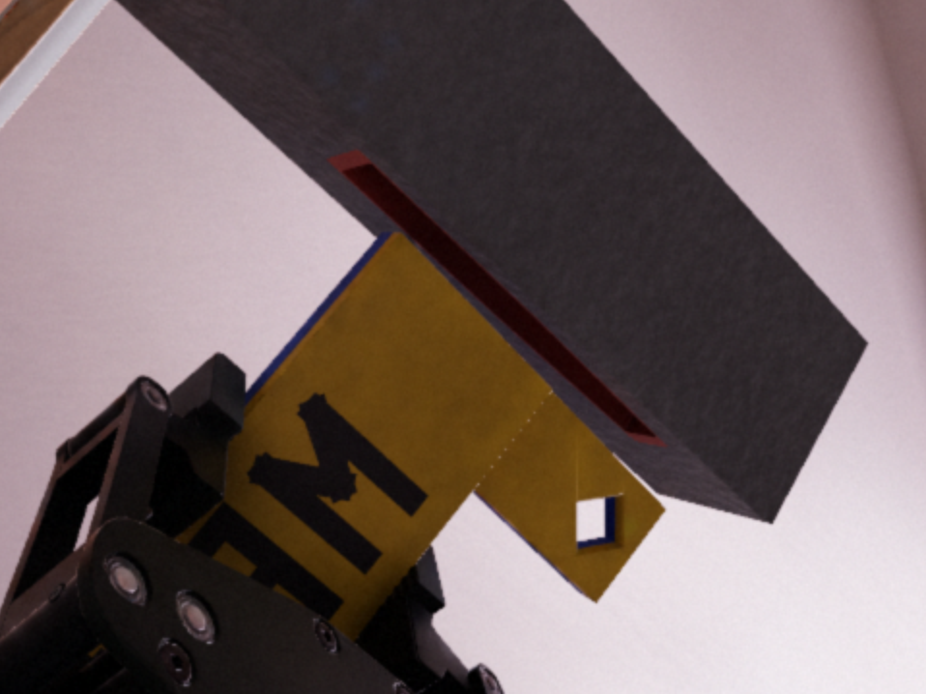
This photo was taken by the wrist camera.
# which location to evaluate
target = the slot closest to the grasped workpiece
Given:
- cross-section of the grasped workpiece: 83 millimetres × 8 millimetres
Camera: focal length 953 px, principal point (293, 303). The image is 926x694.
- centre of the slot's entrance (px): (508, 310)
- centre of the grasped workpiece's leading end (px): (533, 378)
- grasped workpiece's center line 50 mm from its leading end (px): (369, 584)
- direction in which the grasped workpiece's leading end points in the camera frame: [0.64, -0.75, 0.15]
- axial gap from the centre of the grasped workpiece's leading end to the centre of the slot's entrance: 10.2 mm
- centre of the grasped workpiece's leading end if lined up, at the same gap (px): (482, 351)
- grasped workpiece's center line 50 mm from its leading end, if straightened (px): (392, 603)
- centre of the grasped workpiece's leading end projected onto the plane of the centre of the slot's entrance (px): (560, 335)
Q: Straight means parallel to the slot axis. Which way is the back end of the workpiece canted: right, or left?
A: It's canted left.
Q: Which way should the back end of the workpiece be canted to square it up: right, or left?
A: It should be canted right.
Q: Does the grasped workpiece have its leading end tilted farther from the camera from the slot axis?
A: no
